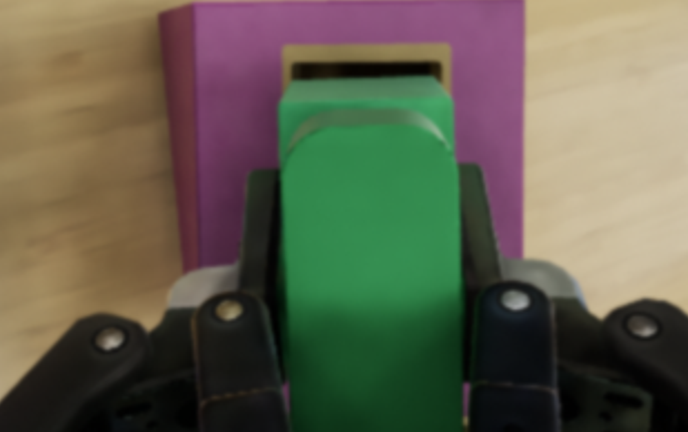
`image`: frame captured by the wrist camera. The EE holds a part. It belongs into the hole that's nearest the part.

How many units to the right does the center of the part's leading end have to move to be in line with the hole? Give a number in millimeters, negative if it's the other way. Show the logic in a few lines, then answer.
Leading end at [366, 223], hole at [367, 208]
Gap along the axis ≈ 1.1 mm
Pushed straight in, it lands at [366, 222]
Its miss has a component of 0.7 px to the left
Scale that way ≈ 4.63 px/mm
Offset = 0.7 / 4.63 = 0.2 mm
=> 0.2
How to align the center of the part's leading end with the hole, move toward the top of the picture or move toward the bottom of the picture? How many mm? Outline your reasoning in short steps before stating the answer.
Leading end at [366, 223], hole at [367, 208]
Gap along the axis ≈ 1.1 mm
Pushed straight in, it lands at [366, 222]
Its miss has a component of 13.5 px toward the bottom of the picture
Scale that way ≈ 4.53 px/mm
Offset = 13.5 / 4.53 = 3.0 mm
=> Up, 3.0 mm
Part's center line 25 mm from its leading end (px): [369, 254]
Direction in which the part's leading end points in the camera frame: [0.05, -0.09, 0.99]
